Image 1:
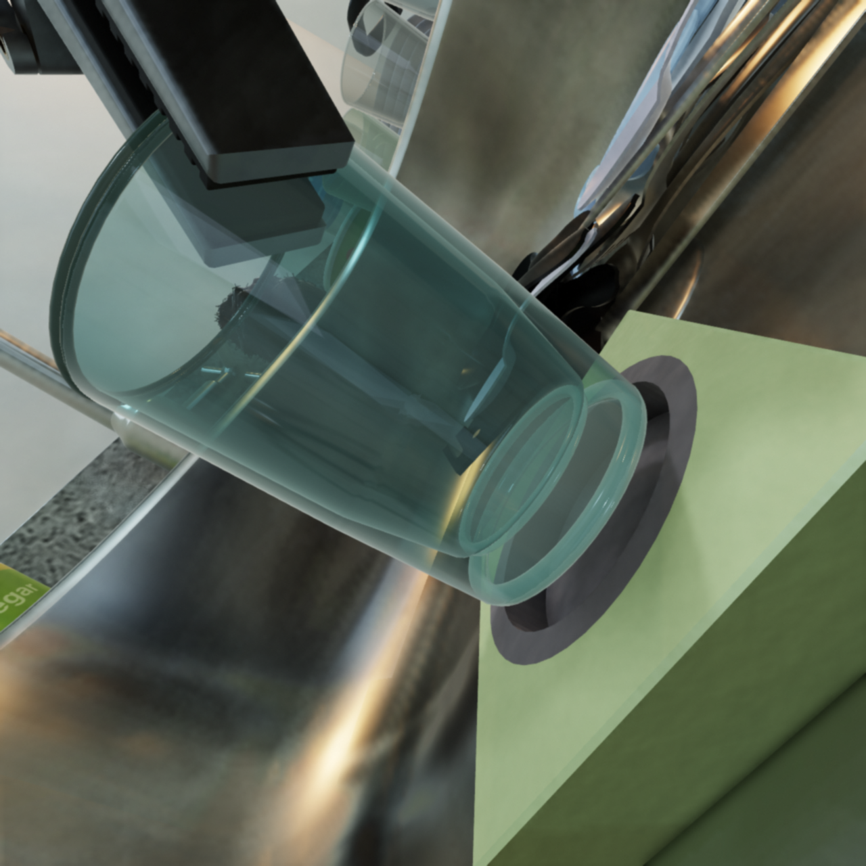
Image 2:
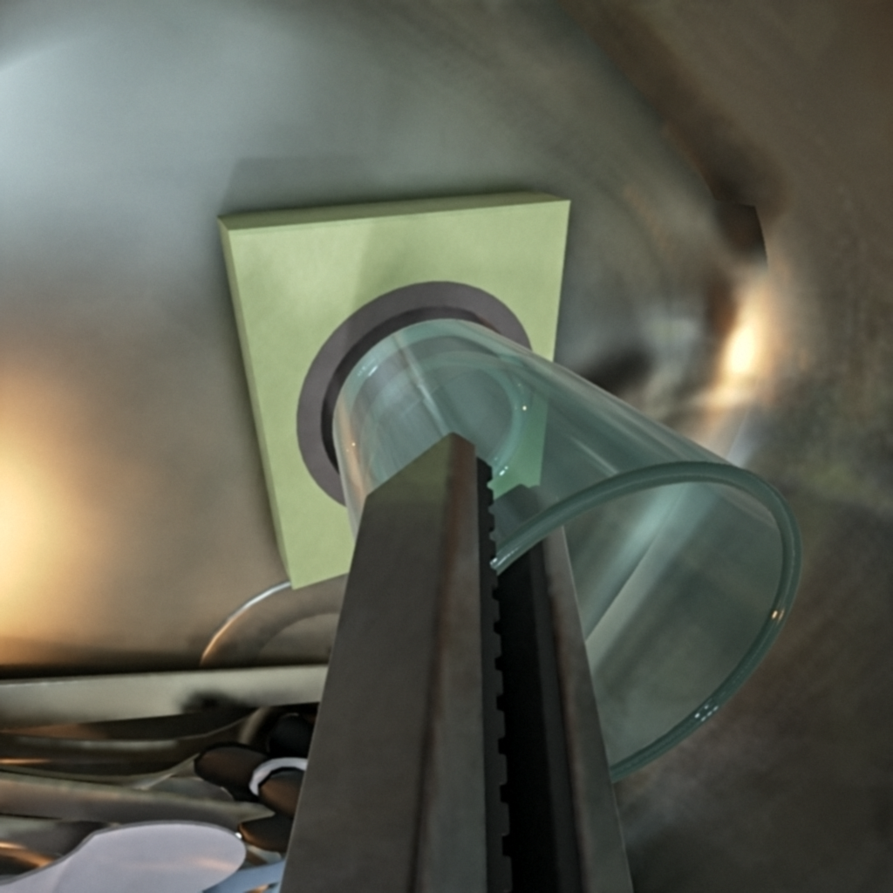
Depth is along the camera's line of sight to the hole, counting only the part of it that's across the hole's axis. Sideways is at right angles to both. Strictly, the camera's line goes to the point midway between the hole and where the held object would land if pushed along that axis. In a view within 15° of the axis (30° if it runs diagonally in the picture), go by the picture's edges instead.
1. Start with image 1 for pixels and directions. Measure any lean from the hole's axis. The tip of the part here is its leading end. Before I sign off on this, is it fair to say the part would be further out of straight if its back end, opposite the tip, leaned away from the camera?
No

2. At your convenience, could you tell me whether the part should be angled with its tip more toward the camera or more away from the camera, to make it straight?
Toward

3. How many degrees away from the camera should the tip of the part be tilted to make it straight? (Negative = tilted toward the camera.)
-4°

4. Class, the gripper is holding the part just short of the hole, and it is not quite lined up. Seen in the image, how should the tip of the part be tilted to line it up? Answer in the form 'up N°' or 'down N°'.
up 5°
